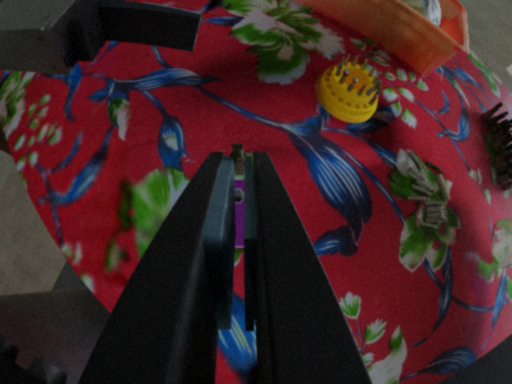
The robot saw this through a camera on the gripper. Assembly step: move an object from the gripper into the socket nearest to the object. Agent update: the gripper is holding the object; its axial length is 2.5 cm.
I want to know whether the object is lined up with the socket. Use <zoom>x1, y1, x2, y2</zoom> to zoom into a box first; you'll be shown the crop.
<zoom>180, 110, 280, 210</zoom>
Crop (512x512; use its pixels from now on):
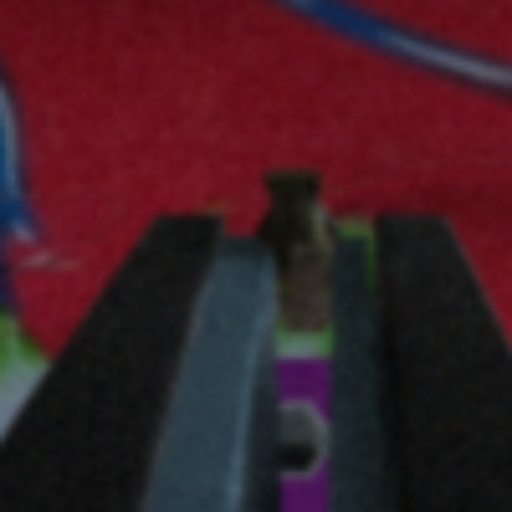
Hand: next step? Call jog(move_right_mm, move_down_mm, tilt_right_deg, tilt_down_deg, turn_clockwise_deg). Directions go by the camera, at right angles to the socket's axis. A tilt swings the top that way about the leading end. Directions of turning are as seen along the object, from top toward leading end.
jog(-2.7, 1.0, 0, -5, 0)
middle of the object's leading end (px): [305, 308]
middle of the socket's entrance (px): [288, 439]
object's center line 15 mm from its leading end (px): [298, 239]
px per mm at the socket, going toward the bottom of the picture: 10.2
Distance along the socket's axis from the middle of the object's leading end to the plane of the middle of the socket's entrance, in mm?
Can't tell exactly from nearly end-on: about 25 to 38 mm. A side view would help.
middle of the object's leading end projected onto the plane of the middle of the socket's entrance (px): [316, 430]
